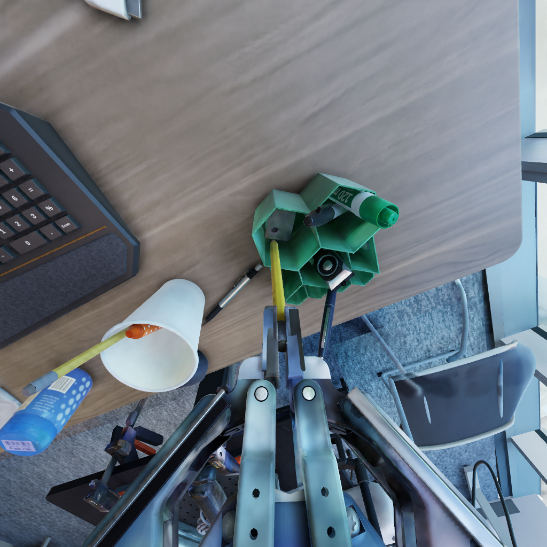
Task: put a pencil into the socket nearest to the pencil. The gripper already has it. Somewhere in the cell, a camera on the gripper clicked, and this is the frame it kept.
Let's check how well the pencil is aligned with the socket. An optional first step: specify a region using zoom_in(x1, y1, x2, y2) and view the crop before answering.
zoom_in(220, 180, 320, 280)
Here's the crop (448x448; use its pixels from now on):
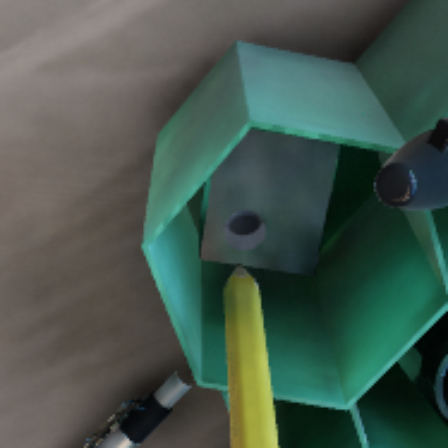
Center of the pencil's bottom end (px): (239, 264)
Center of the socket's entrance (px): (244, 230)
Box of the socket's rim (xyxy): [223, 210, 265, 250]
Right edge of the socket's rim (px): (265, 228)
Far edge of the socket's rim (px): (246, 250)
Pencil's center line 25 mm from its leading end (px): (242, 306)
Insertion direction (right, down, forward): [-0.03, -0.45, 0.89]
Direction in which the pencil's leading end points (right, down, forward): [-0.03, -0.46, 0.89]
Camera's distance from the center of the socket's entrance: 26.8 cm
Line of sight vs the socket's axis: 17 degrees
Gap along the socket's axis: 13 mm
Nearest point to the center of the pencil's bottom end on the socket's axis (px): (246, 248)
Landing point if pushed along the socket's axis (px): (237, 246)
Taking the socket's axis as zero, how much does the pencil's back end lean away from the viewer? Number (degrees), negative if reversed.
1
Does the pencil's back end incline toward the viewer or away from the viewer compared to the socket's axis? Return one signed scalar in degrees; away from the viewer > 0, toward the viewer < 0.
1
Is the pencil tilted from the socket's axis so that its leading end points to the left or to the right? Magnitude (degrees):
0 degrees
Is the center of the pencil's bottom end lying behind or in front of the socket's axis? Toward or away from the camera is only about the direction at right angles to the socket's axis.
Behind
